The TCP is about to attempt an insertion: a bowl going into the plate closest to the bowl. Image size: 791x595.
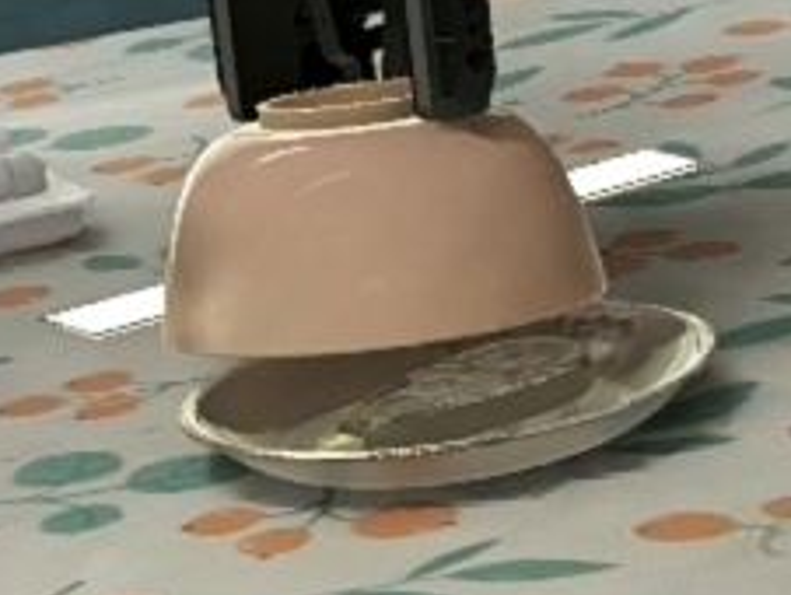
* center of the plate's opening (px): (447, 373)
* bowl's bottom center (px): (385, 314)
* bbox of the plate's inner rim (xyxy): [195, 301, 699, 451]
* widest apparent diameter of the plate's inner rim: 509 px
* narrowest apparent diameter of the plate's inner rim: 131 px
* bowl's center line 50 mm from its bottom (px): (361, 128)
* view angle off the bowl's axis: 82 deg
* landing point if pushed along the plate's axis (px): (391, 357)
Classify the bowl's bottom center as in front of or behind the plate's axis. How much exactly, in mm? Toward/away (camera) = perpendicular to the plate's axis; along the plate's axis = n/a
Unclear from this view: probably between 17.0 mm behind and 32.0 mm behind. I'd look again from closer, or from another side.
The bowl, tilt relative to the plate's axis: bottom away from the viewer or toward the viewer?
toward
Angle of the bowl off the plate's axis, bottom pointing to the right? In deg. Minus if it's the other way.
-2
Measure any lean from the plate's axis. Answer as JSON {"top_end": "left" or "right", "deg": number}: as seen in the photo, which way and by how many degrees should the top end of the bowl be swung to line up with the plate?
{"top_end": "left", "deg": 2}
